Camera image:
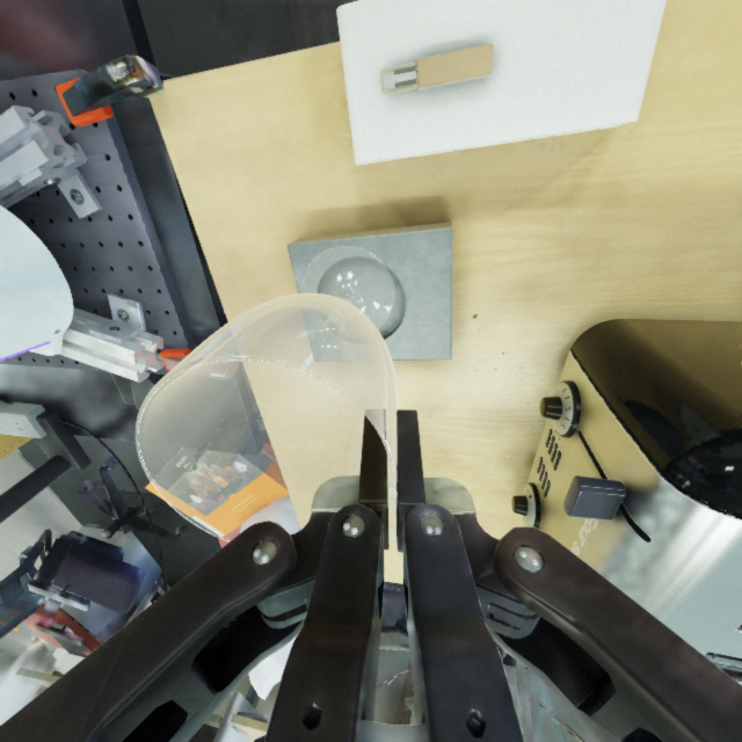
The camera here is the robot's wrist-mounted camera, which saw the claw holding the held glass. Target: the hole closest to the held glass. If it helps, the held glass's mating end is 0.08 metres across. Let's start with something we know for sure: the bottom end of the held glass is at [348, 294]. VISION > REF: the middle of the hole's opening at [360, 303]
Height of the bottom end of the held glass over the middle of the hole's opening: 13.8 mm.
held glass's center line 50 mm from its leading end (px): [339, 312]
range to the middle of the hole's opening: 30.4 cm
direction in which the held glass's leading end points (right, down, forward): [0.06, -0.47, 0.88]
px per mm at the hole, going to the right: 1.1
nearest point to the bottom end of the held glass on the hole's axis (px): [357, 308]
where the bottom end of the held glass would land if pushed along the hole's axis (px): [351, 289]

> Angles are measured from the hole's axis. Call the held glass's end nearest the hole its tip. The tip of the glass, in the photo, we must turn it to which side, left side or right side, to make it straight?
right

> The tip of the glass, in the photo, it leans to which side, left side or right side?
left

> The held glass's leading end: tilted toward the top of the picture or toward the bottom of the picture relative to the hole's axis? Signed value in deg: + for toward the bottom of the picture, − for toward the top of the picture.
4

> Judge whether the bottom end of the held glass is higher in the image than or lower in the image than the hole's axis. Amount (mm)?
higher, 12.3 mm

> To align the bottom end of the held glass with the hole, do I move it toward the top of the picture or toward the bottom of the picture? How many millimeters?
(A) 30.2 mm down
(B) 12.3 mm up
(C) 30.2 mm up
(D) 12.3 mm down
D
